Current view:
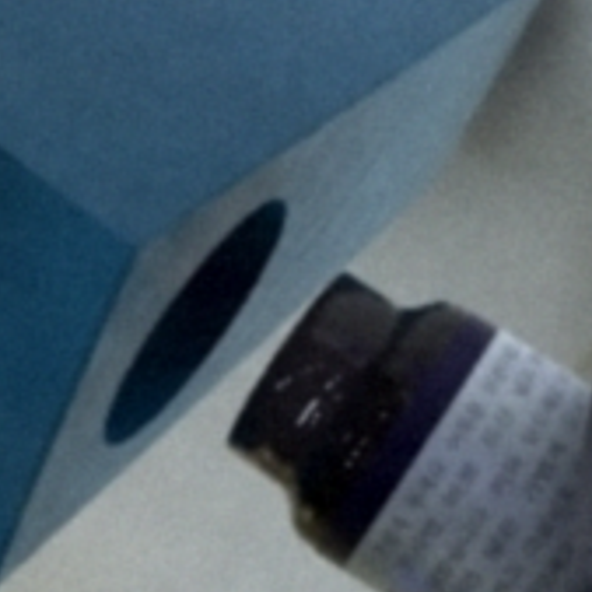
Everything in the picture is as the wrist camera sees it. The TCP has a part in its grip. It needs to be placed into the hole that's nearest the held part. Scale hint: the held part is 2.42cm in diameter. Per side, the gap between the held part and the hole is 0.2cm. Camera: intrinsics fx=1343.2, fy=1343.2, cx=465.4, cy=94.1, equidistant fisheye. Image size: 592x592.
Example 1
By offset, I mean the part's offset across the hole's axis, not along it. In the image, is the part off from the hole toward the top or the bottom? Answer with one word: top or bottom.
top
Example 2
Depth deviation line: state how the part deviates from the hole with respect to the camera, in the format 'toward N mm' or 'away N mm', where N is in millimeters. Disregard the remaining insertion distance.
toward 10.0 mm
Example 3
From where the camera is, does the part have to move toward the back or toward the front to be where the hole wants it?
back
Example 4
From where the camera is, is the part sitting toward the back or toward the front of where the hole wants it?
front
